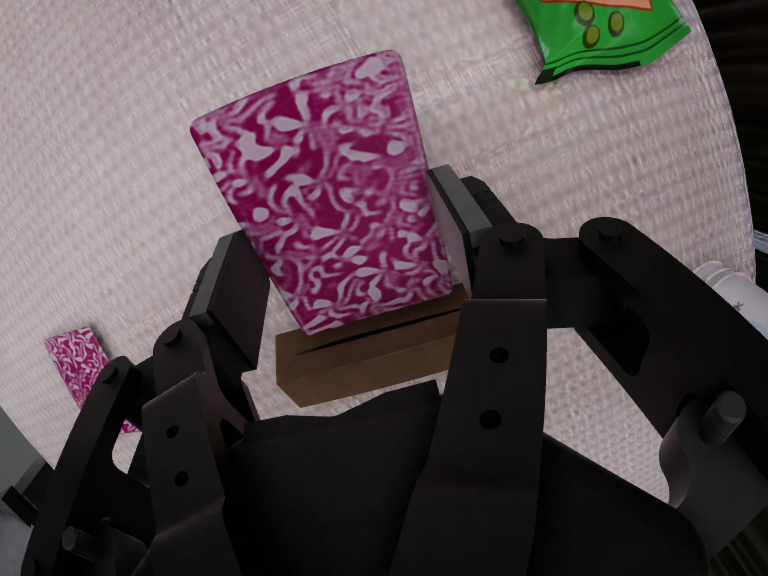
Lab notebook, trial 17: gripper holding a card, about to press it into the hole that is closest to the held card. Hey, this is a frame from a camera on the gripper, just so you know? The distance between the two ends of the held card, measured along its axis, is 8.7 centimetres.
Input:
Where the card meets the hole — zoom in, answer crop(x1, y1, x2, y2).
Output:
crop(180, 0, 600, 420)
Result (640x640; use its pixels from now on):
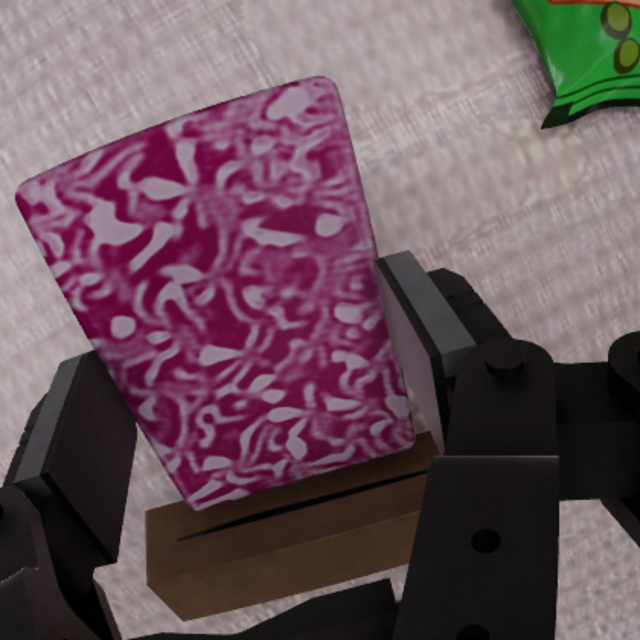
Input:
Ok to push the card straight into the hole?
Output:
No. Tilt the card's rear end 6° toward the viewer, pivoting on its leading end. Shift the card 2.4 mm toward the viewer. Then slide it straight in.
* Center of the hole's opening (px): (312, 501)
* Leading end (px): (303, 479)
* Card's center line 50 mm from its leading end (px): (233, 306)
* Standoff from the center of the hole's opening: 6.3 mm
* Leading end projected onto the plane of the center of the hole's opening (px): (308, 494)
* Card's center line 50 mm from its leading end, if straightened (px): (241, 319)
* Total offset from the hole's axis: 2.4 mm
